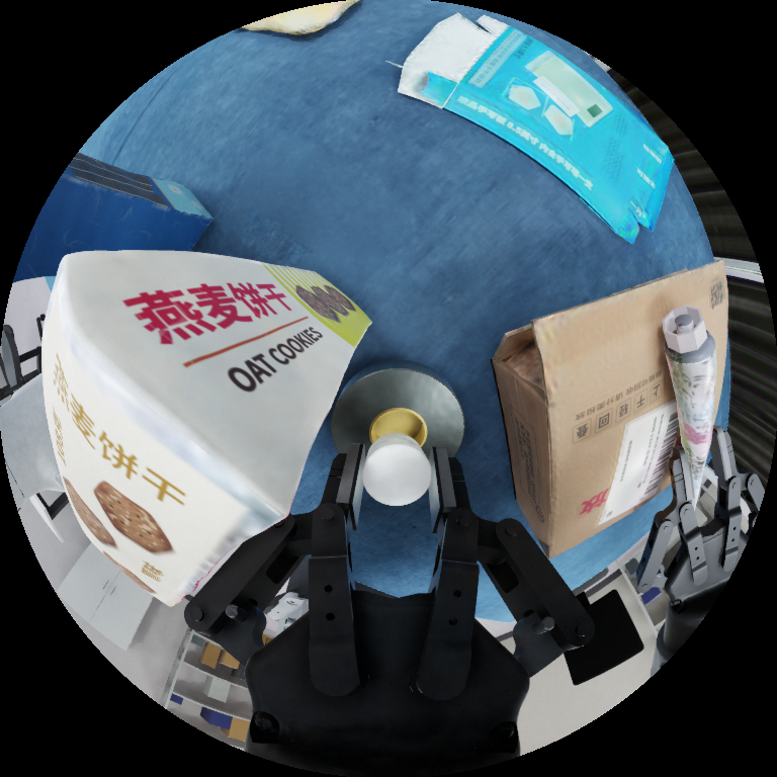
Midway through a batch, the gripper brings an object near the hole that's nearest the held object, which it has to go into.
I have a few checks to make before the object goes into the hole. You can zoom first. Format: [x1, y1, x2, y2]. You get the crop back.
[350, 380, 480, 510]
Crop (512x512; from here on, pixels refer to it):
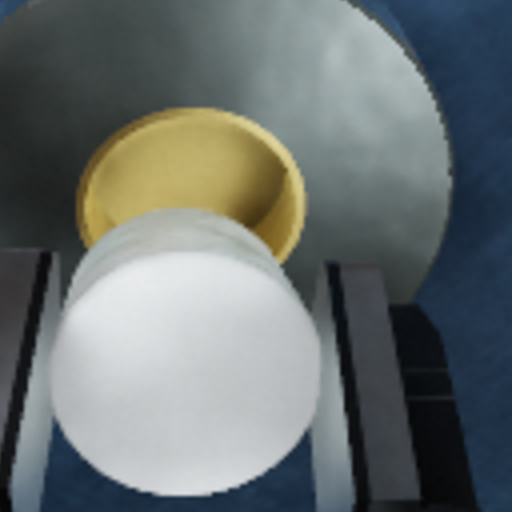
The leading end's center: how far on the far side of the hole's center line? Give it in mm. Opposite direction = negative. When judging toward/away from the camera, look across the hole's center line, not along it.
-0.2
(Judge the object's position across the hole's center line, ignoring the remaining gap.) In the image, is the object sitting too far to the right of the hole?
No
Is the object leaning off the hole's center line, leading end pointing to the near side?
No
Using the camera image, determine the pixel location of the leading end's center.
(178, 310)
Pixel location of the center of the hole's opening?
(191, 211)
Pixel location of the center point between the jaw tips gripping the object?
(186, 340)
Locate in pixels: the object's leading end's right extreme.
(288, 304)
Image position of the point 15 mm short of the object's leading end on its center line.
(183, 354)
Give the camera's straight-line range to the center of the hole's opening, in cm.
17.3 cm
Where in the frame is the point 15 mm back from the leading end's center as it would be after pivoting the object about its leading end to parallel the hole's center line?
(179, 379)
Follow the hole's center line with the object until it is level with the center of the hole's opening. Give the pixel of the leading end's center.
(175, 210)
